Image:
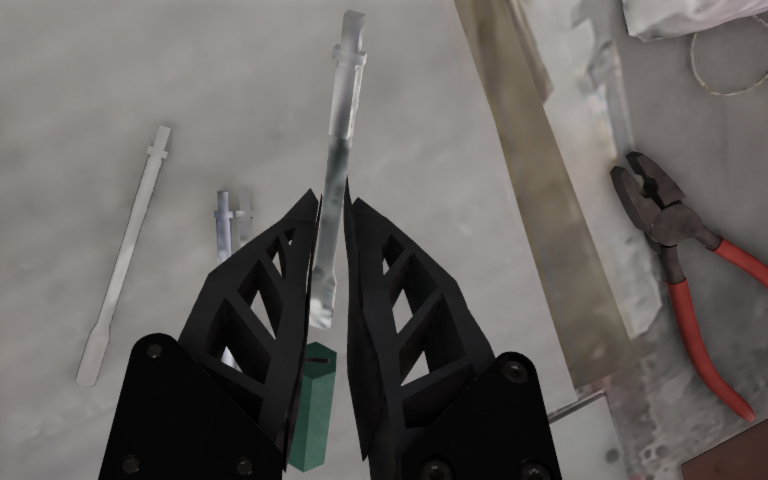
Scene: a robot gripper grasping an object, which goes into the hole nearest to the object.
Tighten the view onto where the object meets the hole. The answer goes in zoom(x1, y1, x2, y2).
zoom(210, 220, 390, 400)
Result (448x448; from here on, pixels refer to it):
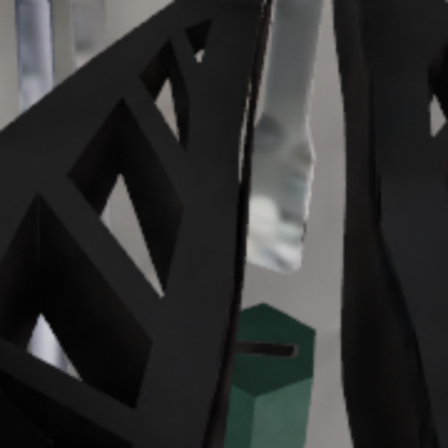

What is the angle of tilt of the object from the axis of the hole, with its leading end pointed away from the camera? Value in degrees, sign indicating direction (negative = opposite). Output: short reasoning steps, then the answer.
If it were straight, the object would be seen about 44° from end-on
It's seen about 42° from end-on
Its tail end leans 44 - 42 = 2° nearer to the camera, so its leading end points further from the camera
Final answer: 2

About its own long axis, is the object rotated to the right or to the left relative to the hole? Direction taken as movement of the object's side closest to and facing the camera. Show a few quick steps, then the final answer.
Across its leading end, its midline runs from x=235, y=255 to x=297, y=275
Matched to the hole, that would run from x=233, y=262 to x=299, y=268
So it's rolled about 17° to the left
Final answer: Left

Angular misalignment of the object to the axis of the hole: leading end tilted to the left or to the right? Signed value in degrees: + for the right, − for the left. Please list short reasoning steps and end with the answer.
Leading end at x=266, y=265
30 mm back along its center line: x=290, y=76
If it were straight, that would be at x=285, y=69
The difference has a component of 5.3 px to the right
At about 9.44 px/mm, that's 5.3 / 9.44 = 0.6 mm
Its tail end leans asin(0.6 / 30) = 1° that way, so its leading end points to the left
Final answer: -1

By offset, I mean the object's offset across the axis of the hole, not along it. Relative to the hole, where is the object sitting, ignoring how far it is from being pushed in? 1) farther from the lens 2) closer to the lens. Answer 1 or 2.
2

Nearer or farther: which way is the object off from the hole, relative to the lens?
Nearer

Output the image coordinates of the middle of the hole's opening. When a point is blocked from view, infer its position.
x=259, y=348

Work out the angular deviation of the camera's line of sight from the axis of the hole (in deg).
41°

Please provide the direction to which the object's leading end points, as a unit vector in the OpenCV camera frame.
[-0.15, 0.75, 0.64]

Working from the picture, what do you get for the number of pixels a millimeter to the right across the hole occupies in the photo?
7.9

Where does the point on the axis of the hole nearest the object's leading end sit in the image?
x=270, y=241
